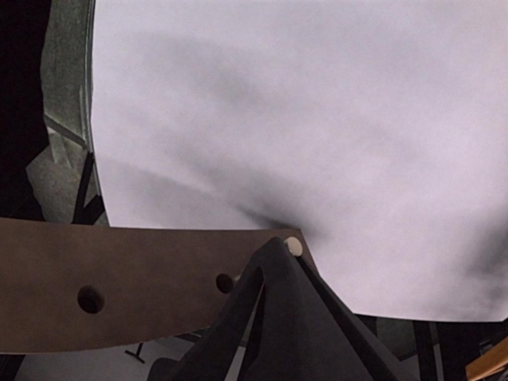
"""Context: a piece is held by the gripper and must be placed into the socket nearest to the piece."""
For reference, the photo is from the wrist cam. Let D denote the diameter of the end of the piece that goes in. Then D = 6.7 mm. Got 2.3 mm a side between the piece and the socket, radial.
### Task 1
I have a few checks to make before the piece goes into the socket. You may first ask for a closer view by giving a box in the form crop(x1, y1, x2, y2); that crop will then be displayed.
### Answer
crop(180, 220, 280, 320)
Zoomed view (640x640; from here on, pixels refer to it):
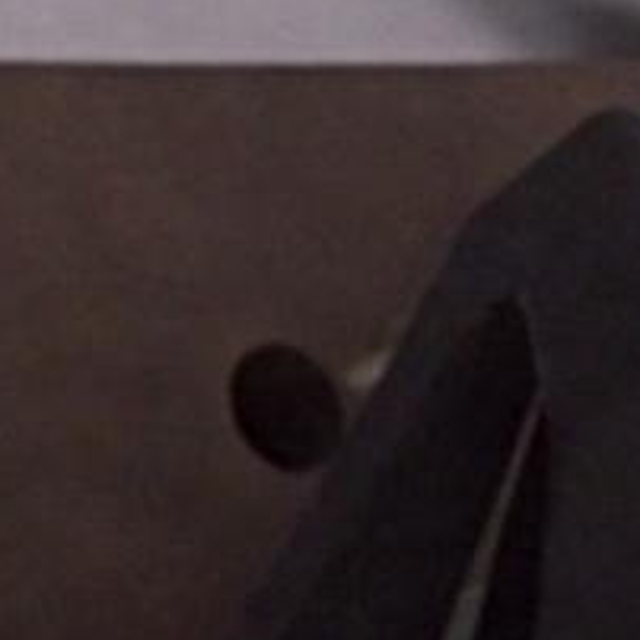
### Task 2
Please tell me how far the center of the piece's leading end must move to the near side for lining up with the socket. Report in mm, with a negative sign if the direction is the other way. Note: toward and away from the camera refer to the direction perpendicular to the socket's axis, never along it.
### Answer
0.4
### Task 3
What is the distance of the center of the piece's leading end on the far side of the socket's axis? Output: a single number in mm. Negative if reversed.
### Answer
0.4
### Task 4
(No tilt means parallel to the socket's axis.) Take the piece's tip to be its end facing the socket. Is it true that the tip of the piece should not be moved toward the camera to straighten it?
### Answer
No
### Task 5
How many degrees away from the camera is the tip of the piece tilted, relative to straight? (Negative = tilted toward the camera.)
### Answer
5°
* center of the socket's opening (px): [287, 407]
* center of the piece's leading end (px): [365, 365]
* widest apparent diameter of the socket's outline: 138 px
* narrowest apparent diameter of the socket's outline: 106 px
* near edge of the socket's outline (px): [237, 431]
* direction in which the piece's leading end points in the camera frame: [-0.59, 0.53, 0.61]
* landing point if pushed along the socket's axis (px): [289, 403]
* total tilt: 5 degrees
